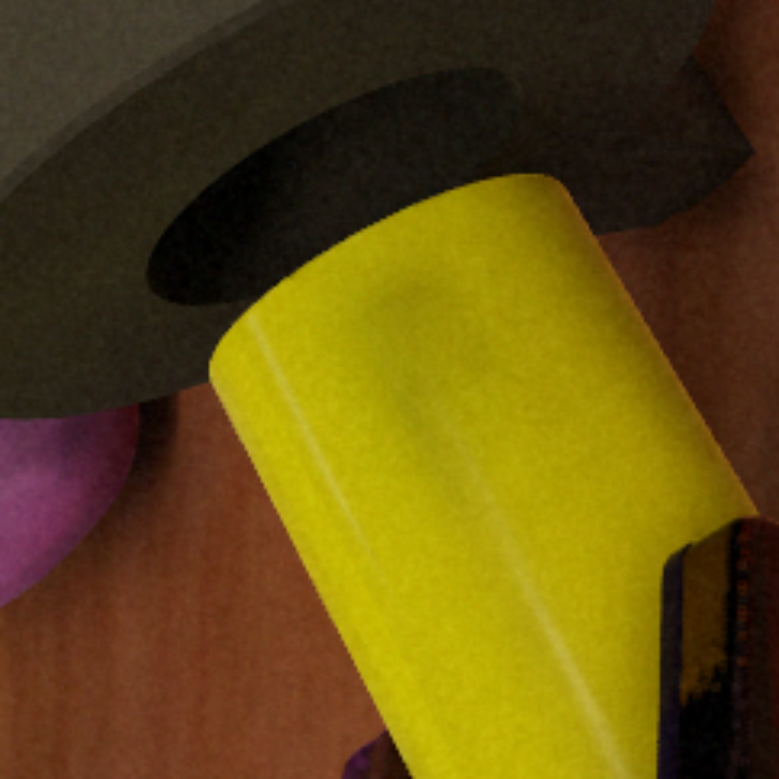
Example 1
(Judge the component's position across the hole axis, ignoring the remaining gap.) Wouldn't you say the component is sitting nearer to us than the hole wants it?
No

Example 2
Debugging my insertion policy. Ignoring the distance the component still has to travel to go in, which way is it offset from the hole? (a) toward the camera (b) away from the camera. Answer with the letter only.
b
